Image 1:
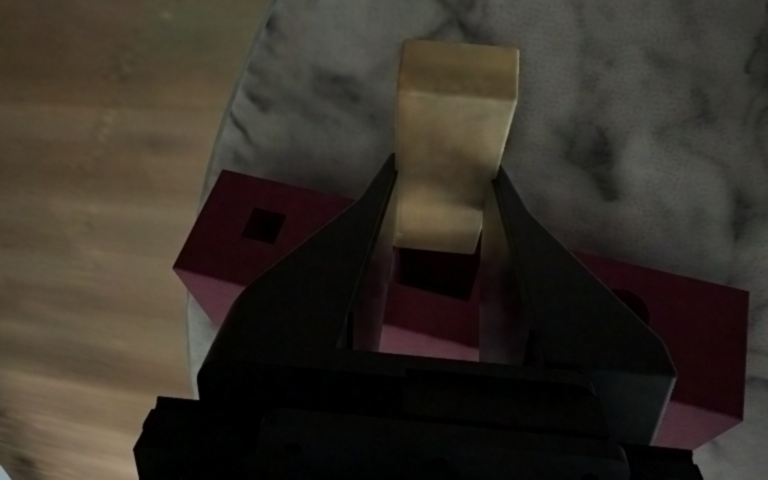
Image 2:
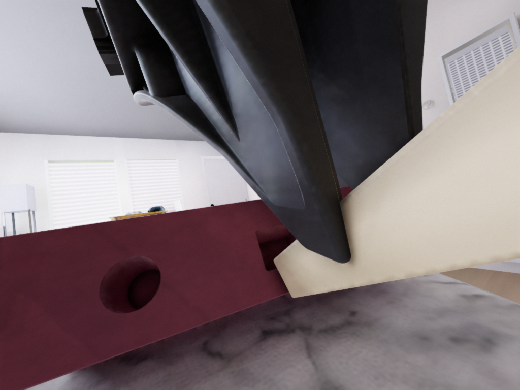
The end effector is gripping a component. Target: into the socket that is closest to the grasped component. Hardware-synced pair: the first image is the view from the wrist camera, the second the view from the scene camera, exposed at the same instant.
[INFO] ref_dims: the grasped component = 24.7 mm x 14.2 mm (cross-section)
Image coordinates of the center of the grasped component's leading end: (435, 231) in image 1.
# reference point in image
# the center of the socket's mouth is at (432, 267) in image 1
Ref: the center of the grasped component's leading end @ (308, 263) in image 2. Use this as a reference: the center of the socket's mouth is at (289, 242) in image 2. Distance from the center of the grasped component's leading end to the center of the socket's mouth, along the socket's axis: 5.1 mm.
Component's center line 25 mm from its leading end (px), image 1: (441, 190)
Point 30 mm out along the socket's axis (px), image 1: (434, 216)
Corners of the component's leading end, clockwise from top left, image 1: (398, 207), (476, 214), (474, 256), (393, 247)
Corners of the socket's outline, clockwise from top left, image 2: (254, 230), (308, 219), (323, 254), (266, 271)
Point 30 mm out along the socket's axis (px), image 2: (331, 214)
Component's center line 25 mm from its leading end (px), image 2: (346, 243)
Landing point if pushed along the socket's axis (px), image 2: (302, 265)
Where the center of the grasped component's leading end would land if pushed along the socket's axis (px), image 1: (435, 239)

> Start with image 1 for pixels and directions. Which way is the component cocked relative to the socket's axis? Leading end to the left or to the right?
Left

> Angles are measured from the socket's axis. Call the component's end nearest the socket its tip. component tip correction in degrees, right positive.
3

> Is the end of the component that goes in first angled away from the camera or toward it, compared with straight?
away

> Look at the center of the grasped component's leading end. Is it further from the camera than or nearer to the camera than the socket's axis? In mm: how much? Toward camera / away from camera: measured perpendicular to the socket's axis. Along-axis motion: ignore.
10.0 mm further

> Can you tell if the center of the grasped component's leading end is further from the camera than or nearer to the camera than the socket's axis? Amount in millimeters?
10.0 mm further

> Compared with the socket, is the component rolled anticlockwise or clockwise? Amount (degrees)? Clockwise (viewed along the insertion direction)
10° anticlockwise

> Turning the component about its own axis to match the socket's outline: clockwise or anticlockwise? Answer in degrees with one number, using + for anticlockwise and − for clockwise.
-10

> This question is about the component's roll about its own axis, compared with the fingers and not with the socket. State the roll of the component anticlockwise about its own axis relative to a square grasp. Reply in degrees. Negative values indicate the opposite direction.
-1
